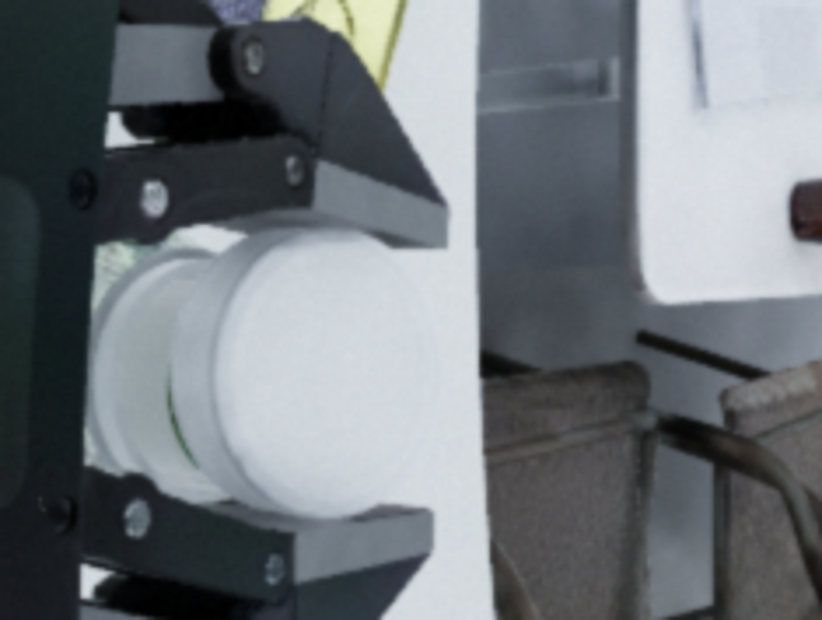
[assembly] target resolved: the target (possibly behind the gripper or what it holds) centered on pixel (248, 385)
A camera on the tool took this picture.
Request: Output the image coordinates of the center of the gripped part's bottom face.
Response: (291, 370)
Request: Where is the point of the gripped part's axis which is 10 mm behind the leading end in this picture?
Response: (331, 373)
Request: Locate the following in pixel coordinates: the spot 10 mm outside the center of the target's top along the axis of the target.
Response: (290, 389)
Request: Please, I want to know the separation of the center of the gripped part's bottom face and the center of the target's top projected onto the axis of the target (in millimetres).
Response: 17.7 mm
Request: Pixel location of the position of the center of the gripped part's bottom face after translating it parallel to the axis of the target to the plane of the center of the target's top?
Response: (216, 365)
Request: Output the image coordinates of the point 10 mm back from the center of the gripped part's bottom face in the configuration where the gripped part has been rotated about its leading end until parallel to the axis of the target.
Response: (339, 374)
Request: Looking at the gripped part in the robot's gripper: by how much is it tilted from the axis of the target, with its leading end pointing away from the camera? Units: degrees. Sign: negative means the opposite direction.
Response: 8
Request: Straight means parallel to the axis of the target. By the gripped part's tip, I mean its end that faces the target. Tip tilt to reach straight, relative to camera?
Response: 8° toward the camera.
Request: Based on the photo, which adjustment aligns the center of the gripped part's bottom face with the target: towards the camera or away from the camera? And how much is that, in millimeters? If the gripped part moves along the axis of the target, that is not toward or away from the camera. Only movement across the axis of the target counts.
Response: away, 6.6 mm
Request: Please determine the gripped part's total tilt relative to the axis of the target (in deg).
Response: 8°
